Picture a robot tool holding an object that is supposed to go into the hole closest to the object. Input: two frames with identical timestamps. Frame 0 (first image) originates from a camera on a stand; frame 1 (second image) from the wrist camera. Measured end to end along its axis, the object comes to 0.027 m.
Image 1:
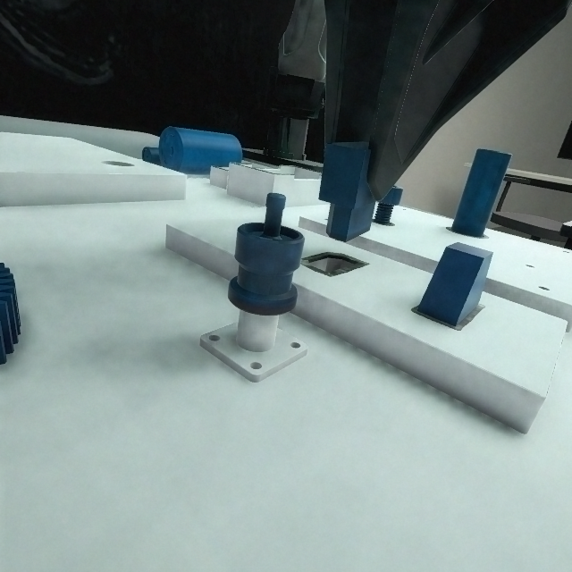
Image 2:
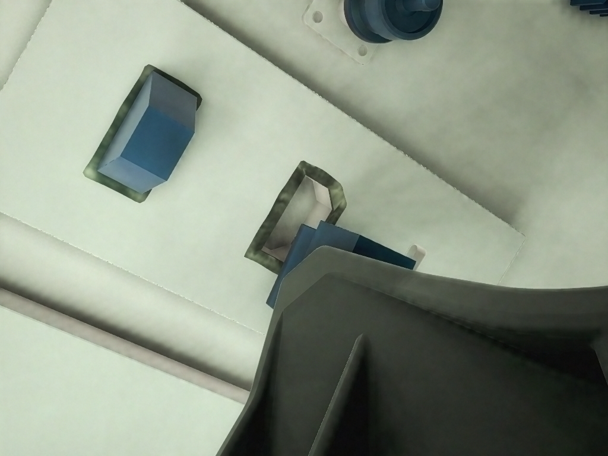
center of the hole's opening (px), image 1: (331, 262)
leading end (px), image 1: (346, 232)
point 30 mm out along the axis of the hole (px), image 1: (352, 163)
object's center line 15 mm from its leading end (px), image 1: (354, 185)
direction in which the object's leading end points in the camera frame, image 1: [-0.10, 0.88, 0.46]
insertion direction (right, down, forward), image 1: [-0.15, 0.91, 0.38]
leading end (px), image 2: (302, 271)
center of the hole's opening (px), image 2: (301, 223)
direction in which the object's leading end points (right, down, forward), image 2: [-0.38, -0.16, 0.91]
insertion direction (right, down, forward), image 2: [-0.34, -0.25, 0.91]
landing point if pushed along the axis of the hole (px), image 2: (288, 258)
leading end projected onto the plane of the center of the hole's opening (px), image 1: (340, 257)
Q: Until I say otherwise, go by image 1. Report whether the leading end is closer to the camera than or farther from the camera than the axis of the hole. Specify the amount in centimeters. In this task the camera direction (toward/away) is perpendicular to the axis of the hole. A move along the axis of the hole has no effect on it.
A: 0.8 cm farther
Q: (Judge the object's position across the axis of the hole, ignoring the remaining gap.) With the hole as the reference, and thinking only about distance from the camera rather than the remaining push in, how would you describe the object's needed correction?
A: Closer to the camera
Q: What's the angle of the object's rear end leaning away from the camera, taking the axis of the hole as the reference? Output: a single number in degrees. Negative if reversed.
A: -5.2
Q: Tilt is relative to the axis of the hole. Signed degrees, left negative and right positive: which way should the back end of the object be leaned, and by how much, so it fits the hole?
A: +1.9°
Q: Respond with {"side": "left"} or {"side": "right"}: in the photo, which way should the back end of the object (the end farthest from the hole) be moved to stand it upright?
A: {"side": "right"}
